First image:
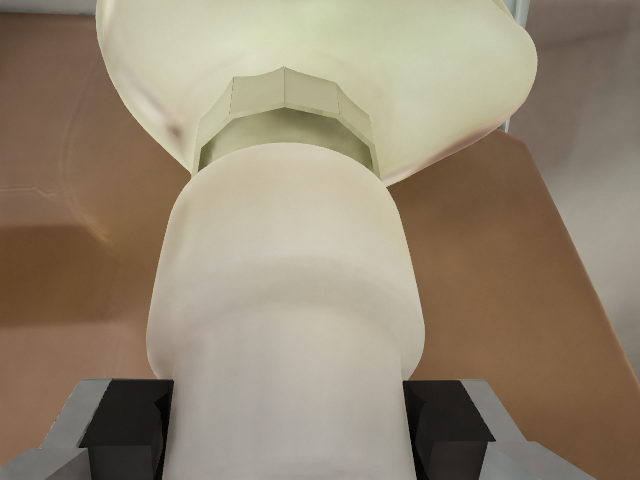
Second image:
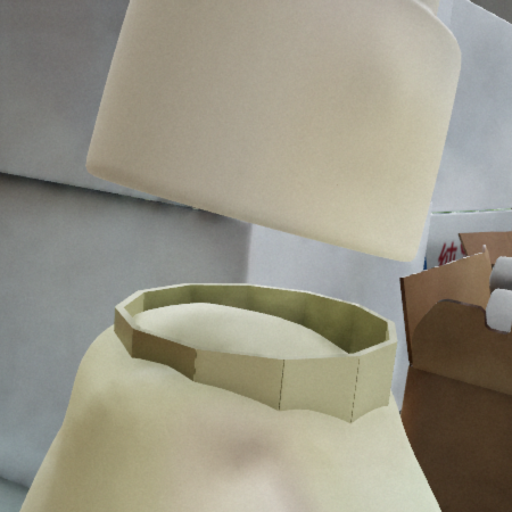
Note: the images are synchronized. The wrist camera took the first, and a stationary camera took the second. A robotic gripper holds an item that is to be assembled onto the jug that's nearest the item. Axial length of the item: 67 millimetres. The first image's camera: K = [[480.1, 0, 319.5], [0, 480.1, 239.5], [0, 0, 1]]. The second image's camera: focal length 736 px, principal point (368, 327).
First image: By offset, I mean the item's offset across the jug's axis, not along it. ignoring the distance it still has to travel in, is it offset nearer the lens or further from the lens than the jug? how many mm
further from the lens, 3.4 mm
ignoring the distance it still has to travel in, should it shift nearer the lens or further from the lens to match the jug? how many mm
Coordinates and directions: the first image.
nearer the lens, 3.4 mm
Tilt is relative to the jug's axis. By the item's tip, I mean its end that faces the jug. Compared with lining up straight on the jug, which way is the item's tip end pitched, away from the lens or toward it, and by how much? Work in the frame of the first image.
Away from the lens, 11.2°
